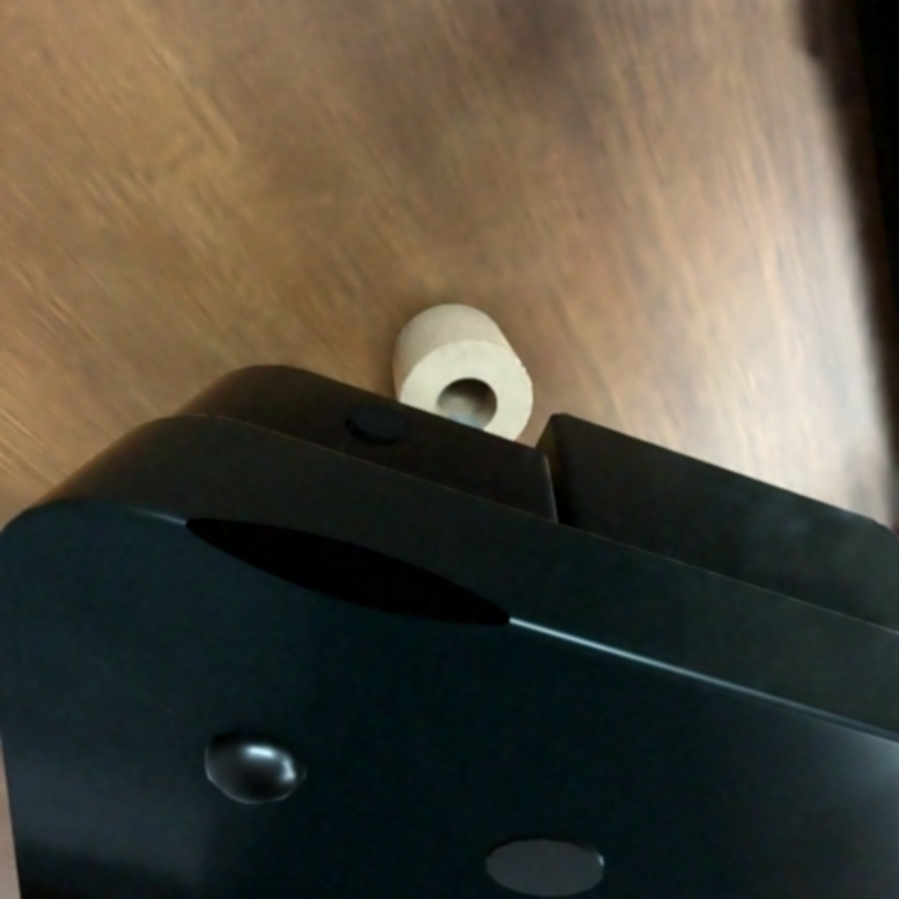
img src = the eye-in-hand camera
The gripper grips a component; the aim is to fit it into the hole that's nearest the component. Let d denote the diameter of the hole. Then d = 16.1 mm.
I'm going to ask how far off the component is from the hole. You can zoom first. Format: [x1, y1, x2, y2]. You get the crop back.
[340, 340, 530, 530]
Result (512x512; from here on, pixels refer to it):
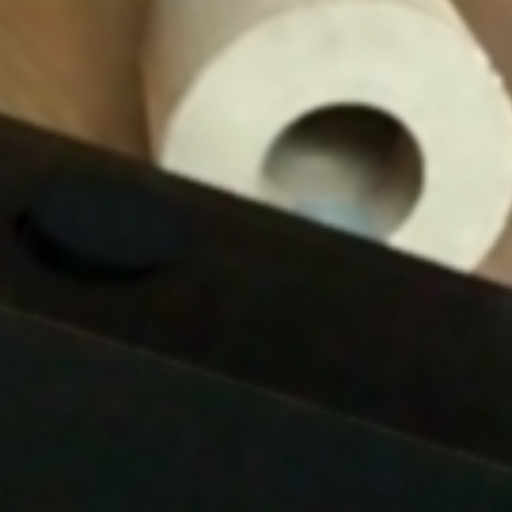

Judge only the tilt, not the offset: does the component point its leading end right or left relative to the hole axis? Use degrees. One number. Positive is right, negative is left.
-5

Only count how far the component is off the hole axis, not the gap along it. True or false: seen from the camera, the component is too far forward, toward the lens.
False

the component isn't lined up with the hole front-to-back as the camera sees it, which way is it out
back, away from the camera

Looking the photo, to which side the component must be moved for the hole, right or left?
Right
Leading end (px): (317, 253)
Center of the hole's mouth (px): (342, 180)
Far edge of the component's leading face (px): (333, 302)
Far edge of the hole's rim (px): (364, 250)
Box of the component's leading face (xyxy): [254, 196, 379, 307]
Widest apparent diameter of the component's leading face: 129 px
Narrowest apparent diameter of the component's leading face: 106 px
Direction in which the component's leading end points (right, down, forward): [-0.23, -0.53, 0.81]
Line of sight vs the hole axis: 28 degrees
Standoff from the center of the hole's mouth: 0.9 mm
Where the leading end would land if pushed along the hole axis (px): (315, 248)
